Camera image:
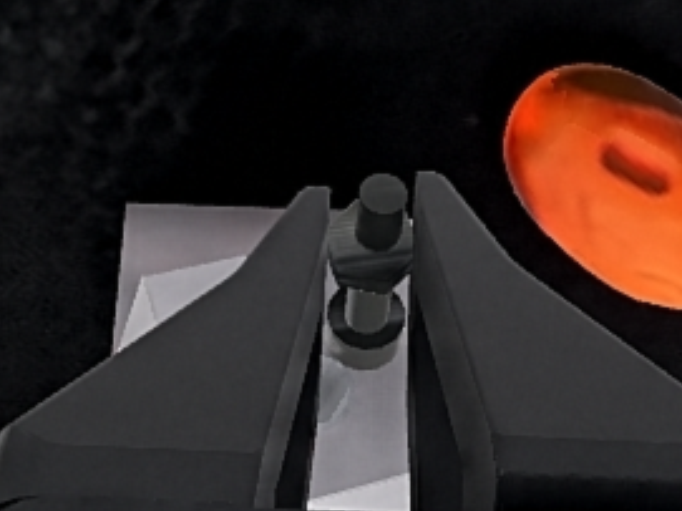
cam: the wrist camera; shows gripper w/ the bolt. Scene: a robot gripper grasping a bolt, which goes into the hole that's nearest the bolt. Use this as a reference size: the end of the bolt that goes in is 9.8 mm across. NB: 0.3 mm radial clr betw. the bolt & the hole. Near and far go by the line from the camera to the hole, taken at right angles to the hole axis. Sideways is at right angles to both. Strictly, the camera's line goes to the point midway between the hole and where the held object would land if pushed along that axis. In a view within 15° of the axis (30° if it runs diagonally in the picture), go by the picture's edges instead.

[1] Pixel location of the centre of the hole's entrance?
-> (312, 387)
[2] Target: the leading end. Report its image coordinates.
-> (363, 338)
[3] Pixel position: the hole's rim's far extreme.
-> (329, 357)
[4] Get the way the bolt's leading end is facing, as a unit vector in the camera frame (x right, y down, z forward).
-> [-0.08, 0.66, 0.75]
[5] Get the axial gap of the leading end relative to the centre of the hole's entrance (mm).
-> 21.1
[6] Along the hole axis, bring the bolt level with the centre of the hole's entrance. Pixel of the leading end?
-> (324, 405)
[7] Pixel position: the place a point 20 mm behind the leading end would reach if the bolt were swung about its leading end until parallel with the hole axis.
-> (405, 264)
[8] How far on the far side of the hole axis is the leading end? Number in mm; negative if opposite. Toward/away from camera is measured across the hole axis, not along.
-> -1.4
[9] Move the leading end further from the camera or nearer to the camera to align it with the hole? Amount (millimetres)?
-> 1.4 mm further
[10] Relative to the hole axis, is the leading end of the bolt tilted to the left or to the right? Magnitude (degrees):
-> 11 deg right
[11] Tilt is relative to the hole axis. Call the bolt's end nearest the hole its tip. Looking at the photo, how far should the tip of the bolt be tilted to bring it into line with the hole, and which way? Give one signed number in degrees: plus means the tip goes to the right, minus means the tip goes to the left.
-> -11°
